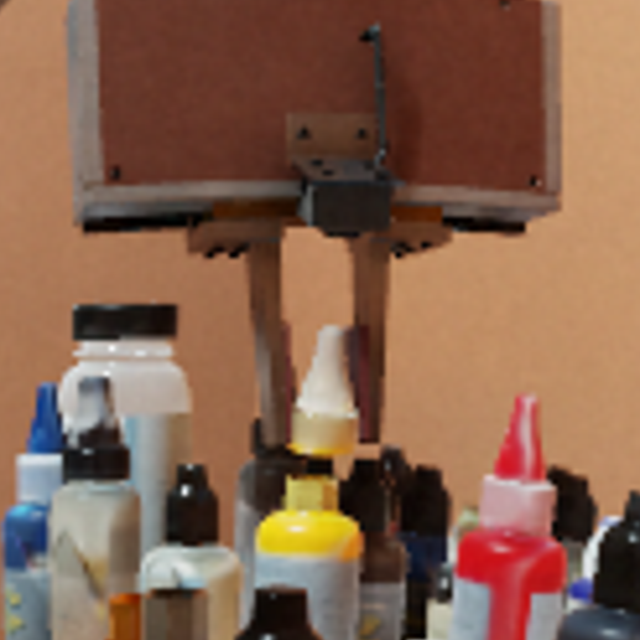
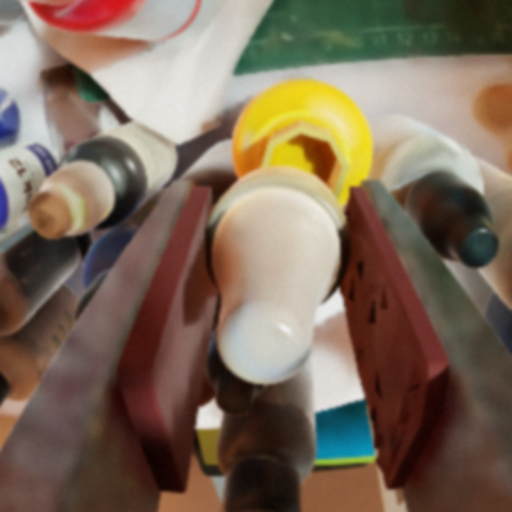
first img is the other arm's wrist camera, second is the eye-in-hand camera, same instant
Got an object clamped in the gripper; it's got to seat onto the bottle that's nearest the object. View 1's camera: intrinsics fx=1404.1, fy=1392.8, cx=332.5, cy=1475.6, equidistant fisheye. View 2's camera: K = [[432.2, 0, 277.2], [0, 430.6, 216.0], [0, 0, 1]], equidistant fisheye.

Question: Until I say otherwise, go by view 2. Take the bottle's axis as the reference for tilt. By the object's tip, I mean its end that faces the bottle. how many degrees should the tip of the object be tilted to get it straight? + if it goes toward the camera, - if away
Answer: +9°
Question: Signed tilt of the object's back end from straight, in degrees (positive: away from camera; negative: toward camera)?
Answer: -9°
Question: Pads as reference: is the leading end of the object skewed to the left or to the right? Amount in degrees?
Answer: right, 3 degrees
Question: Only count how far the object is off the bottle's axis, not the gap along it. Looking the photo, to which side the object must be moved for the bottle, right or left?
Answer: Right
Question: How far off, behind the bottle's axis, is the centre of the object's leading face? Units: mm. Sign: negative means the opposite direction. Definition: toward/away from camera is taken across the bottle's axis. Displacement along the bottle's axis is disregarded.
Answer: 8.3
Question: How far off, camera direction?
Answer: 8.3 mm too far from the camera.
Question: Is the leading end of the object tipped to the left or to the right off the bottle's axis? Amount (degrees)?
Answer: 0 degrees
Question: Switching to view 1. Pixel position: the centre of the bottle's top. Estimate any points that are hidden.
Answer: x=312, y=479
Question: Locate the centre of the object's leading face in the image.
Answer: x=321, y=448
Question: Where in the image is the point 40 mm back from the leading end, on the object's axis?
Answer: x=331, y=341
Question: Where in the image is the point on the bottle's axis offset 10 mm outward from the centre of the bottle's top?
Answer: x=314, y=451
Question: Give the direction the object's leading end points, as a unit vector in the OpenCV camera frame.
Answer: [-0.09, 0.55, 0.83]
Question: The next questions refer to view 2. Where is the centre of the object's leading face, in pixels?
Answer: x=279, y=228
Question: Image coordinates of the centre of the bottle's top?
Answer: x=303, y=170
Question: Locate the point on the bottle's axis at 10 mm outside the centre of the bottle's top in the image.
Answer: x=304, y=184
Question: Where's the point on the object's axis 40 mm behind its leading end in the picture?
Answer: x=266, y=319
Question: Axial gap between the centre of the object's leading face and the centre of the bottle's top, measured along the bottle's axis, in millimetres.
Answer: 10.3 mm
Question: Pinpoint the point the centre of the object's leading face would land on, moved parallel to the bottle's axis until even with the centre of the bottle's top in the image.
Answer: x=281, y=210
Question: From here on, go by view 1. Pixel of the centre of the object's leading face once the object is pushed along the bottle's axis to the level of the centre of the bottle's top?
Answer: x=319, y=476
